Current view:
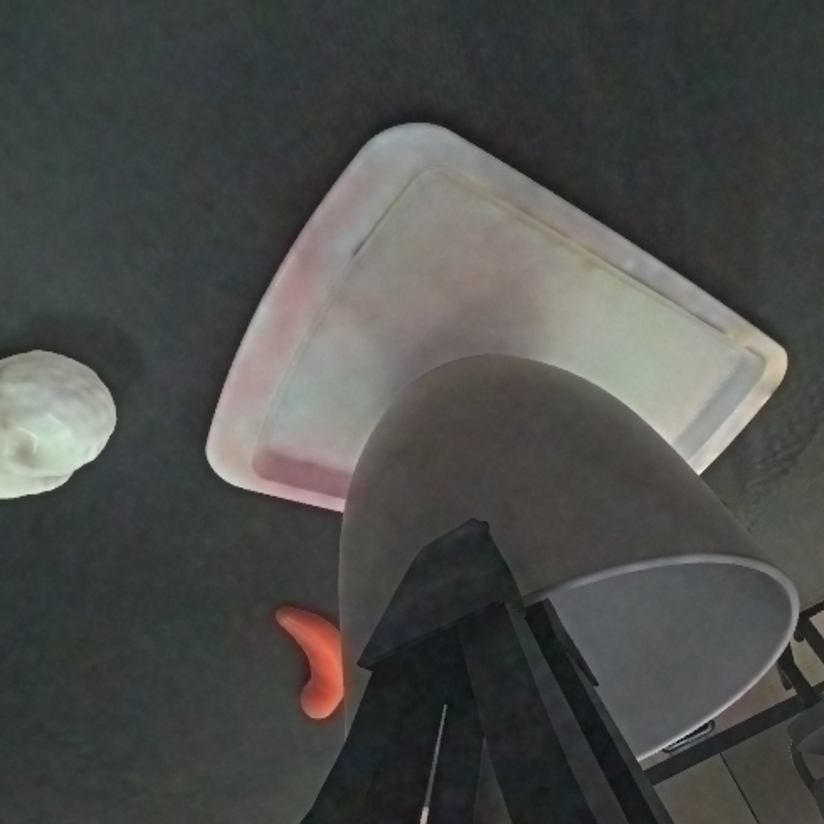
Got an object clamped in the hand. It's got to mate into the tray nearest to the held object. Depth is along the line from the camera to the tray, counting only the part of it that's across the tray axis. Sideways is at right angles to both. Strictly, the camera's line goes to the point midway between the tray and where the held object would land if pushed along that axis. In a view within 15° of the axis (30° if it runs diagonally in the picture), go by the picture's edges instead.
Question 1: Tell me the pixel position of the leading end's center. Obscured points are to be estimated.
(473, 434)
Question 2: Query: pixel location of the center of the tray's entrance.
(533, 414)
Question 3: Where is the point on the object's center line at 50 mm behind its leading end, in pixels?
(513, 532)
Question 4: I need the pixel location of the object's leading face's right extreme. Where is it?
(564, 391)
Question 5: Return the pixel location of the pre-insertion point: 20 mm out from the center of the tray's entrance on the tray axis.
(551, 447)
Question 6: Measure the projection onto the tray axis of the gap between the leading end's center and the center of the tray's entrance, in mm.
5 mm
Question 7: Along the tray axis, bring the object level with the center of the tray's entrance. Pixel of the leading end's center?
(470, 425)
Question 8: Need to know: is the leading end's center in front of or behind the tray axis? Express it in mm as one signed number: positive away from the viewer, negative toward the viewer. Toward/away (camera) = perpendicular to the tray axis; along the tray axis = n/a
-10
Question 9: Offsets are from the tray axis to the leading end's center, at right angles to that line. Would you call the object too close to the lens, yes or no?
Yes
